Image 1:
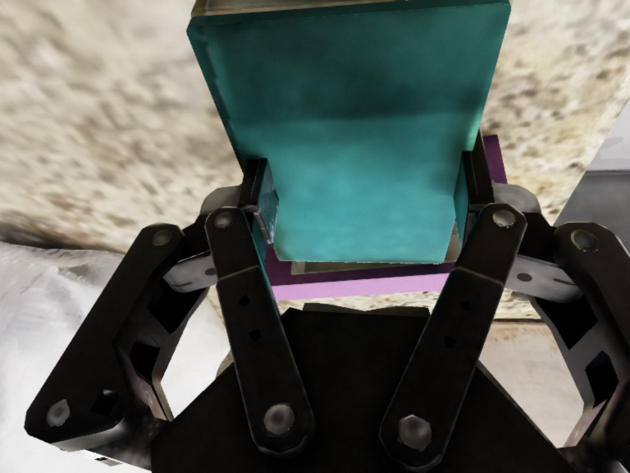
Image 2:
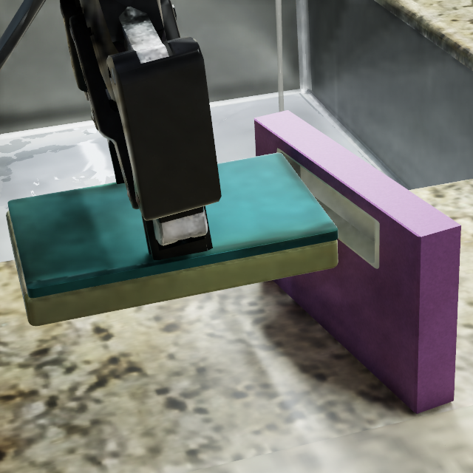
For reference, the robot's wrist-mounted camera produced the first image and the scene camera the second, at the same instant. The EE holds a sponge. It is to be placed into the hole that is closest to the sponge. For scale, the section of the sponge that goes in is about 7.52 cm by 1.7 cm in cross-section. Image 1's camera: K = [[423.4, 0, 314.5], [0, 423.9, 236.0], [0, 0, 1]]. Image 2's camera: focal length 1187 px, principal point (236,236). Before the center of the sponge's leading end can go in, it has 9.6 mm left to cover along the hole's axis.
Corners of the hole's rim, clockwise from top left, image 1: (300,239), (457,222), (462,259), (296,273)
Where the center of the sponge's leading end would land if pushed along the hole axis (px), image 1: (364,256)
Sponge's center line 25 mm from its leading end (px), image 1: (358,216)
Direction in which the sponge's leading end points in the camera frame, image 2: [0.96, -0.18, 0.20]

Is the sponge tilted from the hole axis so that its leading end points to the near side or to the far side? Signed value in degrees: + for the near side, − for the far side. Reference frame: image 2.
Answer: 9.9

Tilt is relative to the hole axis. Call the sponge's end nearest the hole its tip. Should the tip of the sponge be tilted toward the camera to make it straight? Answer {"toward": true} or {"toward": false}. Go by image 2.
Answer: {"toward": false}

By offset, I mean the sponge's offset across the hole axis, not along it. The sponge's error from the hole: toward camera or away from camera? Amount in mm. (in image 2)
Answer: Toward camera, 6 mm.

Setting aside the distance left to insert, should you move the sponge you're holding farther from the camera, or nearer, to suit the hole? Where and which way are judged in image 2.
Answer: Farther
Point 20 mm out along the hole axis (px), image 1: (365,226)
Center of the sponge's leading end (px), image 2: (308,205)
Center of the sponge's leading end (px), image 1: (360,247)

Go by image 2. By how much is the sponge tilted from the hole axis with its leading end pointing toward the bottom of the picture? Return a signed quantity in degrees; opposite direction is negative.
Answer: 4.2

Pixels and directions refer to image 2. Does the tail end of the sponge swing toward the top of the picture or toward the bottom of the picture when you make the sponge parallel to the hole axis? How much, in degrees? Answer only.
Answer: 4.2° down
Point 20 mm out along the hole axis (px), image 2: (280,216)
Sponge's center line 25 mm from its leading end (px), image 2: (248,217)
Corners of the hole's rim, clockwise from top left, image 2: (278,150), (374,220), (374,266), (280,191)

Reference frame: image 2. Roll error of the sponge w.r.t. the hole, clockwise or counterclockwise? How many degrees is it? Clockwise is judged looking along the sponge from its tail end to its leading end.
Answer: 0.8° clockwise
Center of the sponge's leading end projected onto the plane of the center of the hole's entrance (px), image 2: (329,200)
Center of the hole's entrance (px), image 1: (374,248)
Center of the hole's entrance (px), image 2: (324,204)
